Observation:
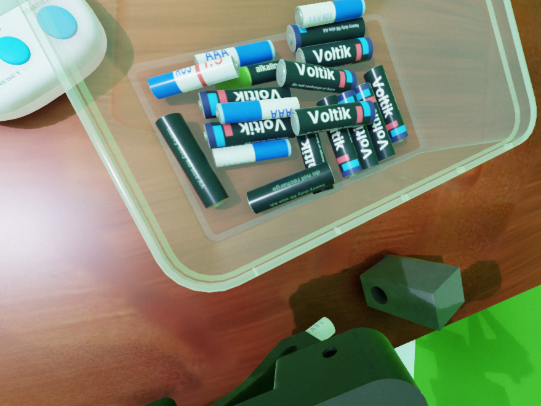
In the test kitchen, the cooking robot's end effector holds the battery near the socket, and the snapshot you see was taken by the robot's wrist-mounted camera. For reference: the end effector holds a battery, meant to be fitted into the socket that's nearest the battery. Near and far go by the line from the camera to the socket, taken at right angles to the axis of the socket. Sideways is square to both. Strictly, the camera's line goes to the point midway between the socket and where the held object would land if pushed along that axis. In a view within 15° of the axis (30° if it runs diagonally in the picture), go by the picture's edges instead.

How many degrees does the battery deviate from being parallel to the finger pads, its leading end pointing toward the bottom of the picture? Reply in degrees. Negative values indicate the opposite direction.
-0.2

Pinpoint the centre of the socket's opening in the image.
[378, 295]

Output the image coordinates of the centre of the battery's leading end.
[329, 324]

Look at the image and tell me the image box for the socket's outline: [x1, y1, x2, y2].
[370, 286, 387, 304]

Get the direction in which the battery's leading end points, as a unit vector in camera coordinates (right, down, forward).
[0.73, -0.37, 0.58]

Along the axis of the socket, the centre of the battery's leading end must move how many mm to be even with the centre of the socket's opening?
39.7 mm

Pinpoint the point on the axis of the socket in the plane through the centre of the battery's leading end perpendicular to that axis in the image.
[334, 332]

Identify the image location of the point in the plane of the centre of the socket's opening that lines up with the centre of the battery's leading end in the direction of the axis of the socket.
[374, 288]
